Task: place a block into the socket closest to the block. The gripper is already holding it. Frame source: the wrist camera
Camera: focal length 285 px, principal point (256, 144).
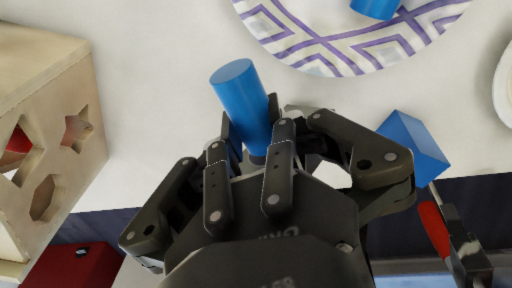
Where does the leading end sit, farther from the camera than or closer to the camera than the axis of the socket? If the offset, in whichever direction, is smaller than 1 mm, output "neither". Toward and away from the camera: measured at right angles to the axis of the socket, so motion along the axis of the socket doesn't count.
Closer
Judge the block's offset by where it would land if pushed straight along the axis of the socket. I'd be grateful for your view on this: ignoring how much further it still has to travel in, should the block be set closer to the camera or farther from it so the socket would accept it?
farther
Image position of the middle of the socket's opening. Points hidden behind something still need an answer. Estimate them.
(267, 151)
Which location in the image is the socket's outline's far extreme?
(262, 141)
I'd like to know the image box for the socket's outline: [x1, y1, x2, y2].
[249, 138, 285, 165]
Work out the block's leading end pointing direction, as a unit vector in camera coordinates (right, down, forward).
[0.39, 0.73, 0.57]
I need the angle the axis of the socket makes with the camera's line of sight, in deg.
53
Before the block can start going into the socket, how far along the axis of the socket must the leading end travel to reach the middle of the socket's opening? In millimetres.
11.0 mm
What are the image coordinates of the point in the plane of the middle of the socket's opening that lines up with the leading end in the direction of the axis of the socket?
(271, 153)
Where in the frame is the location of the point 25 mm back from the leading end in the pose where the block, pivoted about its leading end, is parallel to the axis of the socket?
(252, 115)
